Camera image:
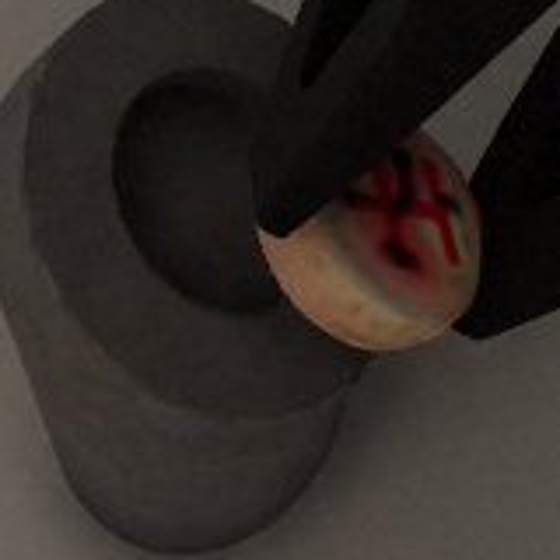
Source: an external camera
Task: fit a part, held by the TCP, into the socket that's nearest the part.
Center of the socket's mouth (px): (224, 185)
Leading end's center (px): (345, 240)
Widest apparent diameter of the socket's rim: 259 px
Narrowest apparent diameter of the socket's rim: 204 px
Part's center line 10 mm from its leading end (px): (396, 205)
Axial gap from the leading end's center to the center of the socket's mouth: 12 mm
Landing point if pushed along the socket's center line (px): (293, 266)
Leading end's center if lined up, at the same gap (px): (273, 155)
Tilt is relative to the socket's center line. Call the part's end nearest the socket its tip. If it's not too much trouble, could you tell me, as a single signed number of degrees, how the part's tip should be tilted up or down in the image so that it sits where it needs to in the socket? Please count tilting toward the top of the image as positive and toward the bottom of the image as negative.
+5°
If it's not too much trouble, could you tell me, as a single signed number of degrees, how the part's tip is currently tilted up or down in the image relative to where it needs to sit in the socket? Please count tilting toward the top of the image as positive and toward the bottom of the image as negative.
-5°
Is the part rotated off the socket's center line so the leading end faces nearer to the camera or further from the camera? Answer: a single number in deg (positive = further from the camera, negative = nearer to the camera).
-6
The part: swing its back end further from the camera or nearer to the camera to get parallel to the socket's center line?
Nearer
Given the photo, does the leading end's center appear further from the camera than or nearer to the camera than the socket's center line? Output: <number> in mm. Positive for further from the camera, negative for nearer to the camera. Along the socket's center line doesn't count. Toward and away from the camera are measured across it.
3
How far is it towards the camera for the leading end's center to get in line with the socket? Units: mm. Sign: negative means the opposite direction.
3
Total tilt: 7°
